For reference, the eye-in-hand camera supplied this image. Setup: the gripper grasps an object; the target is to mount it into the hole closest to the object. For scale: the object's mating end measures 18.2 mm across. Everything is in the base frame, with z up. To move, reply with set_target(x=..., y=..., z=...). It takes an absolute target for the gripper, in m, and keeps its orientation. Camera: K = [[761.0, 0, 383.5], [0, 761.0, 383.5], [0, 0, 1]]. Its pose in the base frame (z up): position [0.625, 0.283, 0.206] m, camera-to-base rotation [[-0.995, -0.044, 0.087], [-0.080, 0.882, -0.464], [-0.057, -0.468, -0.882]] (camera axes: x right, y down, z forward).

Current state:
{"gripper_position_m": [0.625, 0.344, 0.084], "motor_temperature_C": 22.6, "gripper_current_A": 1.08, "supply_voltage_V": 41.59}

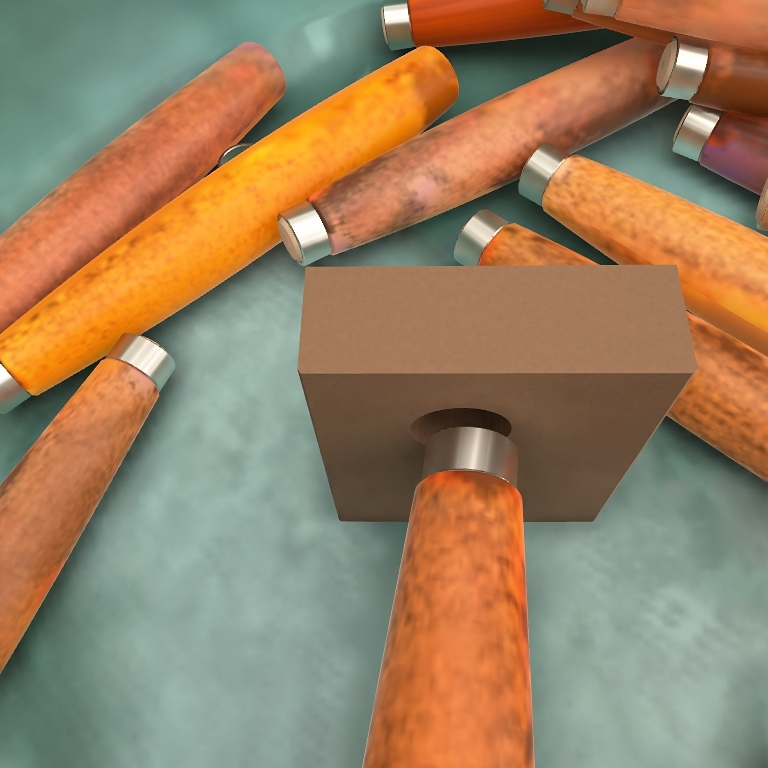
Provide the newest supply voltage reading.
41.59 V
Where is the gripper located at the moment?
[0.625, 0.344, 0.084]
